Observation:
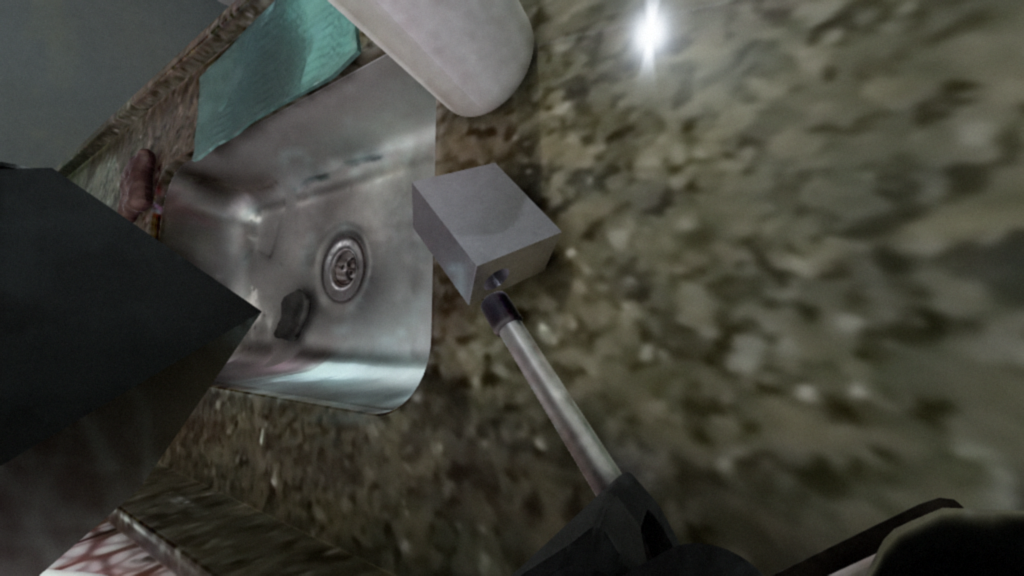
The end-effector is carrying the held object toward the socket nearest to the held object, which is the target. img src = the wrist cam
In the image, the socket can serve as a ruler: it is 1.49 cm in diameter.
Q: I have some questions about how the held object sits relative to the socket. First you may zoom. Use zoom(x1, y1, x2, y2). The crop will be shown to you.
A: zoom(410, 240, 570, 400)
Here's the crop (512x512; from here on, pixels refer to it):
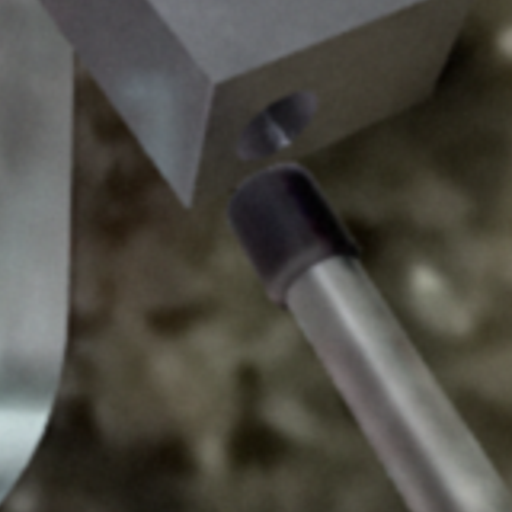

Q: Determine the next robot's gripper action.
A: Tilt the held object's back end 5° to the right and 11° away from the viewer, pivoting on its leading end. Move the held object 7 mm to the right and 3 mm away from the viewer. Then guide it straight in.
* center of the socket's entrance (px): (277, 126)
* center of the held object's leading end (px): (266, 193)
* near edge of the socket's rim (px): (265, 108)
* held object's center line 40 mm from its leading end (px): (405, 422)
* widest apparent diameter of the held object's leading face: 96 px
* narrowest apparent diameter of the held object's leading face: 53 px
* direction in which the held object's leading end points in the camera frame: [-0.46, -0.69, 0.55]
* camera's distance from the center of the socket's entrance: 16.3 cm
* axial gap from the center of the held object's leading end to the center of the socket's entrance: 9 mm
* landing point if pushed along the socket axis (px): (233, 149)
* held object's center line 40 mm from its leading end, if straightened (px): (436, 417)
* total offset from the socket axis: 8 mm
